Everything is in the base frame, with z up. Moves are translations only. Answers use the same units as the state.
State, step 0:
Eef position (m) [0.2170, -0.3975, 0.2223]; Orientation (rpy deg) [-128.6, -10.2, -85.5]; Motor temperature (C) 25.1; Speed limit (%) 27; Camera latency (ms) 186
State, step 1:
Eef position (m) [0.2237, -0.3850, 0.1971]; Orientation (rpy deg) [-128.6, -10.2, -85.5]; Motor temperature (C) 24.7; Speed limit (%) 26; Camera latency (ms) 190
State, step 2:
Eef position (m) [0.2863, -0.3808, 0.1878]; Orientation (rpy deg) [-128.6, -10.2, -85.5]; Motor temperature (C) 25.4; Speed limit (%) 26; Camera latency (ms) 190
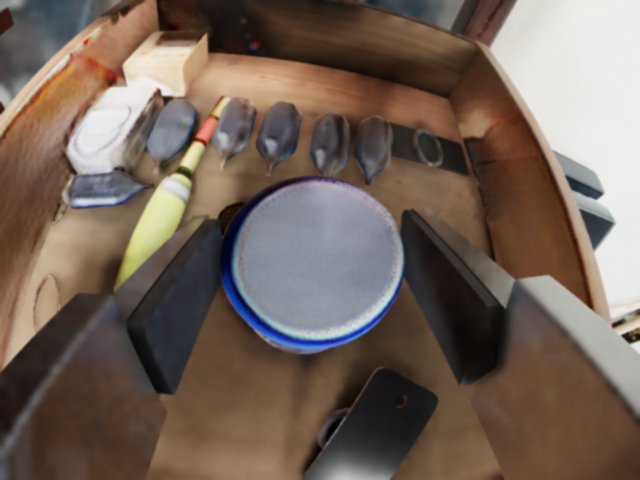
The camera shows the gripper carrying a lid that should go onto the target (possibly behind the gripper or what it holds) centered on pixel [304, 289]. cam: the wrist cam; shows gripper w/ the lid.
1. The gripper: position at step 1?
[0.2237, -0.3850, 0.1971]
